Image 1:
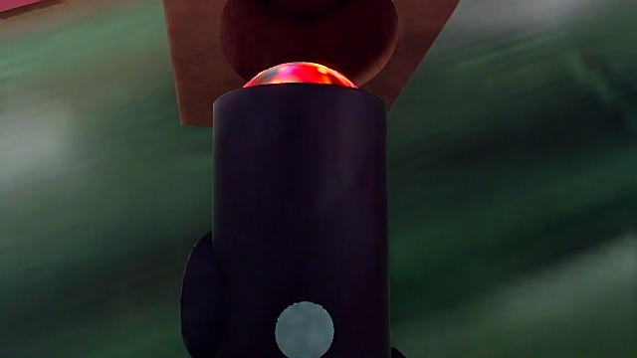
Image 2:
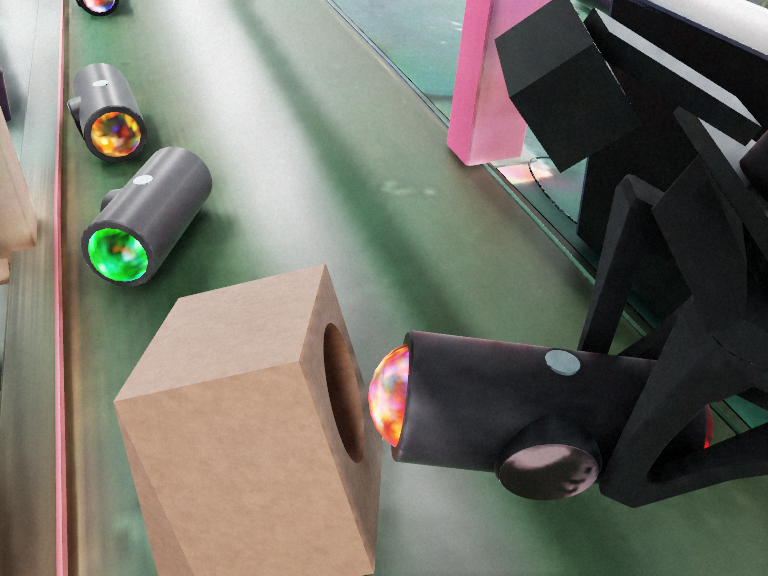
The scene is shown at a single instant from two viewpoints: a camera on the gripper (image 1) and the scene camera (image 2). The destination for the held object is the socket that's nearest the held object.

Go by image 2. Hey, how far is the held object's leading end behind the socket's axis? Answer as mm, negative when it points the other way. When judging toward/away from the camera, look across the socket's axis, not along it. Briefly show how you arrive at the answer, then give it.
Image 2: leading end at (369, 391), socket at (345, 392)
Image 1: leading end at (300, 67), socket at (309, 44)
Let g be the gap along the axis, d the offset away from image 2's camera, and s the offset downward in image 2
s ≈ 1.4 mm
In image 2 it looks 8.0 mm out along the axis: 0.98 g + 0.21 d = 8.0
In image 1 it looks -2.7 mm across the axis (right is positive): 0.72 d - 0.7 s = -2.7
Solving: g = 8.7 mm, d = -2.4 mm
Final answer: -2.4

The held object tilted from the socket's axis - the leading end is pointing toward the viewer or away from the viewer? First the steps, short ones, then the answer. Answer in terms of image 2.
If it were straight, the held object would be seen about 79° from end-on
It's seen about 94° from end-on
Its back end leans 94 - 79 = 15° away from the viewer, so its leading end points toward the viewer
Final answer: toward

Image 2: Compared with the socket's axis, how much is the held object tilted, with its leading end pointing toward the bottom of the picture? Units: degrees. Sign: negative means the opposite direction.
-18
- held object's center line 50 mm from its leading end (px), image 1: (301, 260)
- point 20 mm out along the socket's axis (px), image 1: (312, 103)
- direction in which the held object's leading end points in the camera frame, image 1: [-0.01, -1.00, 0.05]
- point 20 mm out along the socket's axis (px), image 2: (402, 380)
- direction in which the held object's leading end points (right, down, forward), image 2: [-0.99, -0.12, -0.07]
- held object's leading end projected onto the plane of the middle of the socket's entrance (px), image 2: (344, 396)
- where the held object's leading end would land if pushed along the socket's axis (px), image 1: (299, 42)

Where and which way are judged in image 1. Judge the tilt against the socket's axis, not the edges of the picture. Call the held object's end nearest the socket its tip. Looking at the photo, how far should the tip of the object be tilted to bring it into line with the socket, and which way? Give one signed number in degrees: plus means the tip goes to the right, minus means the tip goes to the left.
-2°

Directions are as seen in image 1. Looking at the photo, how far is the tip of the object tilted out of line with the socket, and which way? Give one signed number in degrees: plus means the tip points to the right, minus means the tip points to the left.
2°

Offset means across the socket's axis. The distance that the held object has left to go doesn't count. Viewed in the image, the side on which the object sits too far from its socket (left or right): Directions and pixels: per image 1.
Left

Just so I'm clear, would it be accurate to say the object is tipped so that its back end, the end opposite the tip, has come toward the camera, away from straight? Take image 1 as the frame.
No

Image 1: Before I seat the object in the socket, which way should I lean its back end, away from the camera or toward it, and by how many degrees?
Toward the camera, by 23 degrees.
